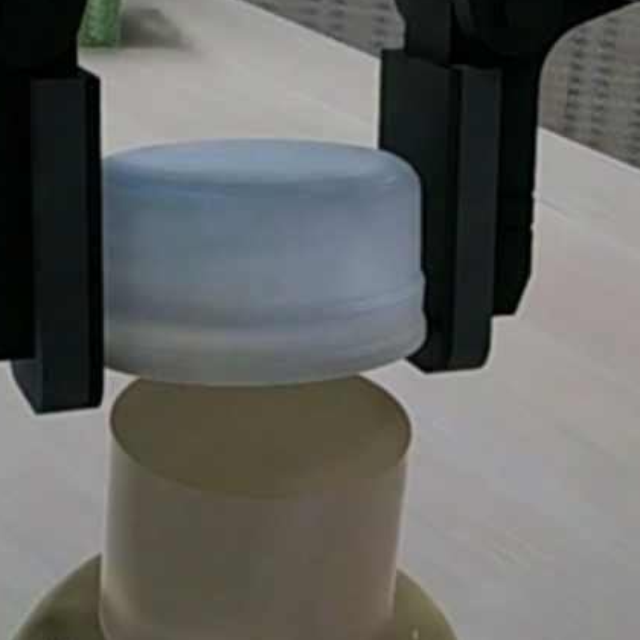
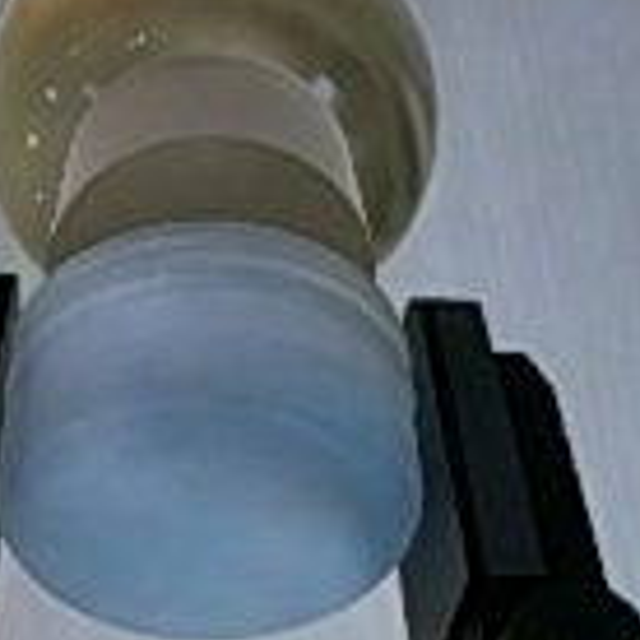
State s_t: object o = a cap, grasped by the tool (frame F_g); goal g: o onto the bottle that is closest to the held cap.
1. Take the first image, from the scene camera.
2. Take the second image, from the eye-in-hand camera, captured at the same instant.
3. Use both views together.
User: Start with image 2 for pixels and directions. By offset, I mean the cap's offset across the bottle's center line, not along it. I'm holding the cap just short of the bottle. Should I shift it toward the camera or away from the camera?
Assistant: I should shift it toward the camera.

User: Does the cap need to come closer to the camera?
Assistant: Yes.

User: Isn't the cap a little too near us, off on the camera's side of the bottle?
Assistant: No

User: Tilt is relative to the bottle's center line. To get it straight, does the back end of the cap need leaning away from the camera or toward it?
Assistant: Toward the camera
